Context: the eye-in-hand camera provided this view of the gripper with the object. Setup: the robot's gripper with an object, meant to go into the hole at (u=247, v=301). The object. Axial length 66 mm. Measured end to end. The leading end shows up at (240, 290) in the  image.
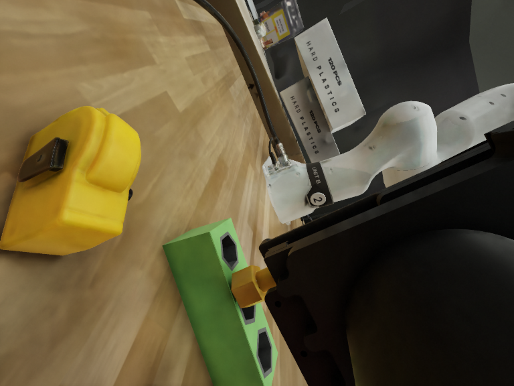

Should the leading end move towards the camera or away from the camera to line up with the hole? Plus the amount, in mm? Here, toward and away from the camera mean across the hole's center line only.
19.8 mm away
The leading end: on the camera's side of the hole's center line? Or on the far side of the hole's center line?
camera's side
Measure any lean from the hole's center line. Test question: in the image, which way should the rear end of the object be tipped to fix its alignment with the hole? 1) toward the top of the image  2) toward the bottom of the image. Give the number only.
2
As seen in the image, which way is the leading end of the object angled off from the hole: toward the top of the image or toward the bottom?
bottom
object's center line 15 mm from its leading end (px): (257, 283)
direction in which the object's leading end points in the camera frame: [-0.86, 0.45, 0.23]
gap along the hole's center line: 4.3 mm
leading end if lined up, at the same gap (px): (252, 300)
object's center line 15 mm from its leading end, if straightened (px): (258, 286)
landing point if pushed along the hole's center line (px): (235, 291)
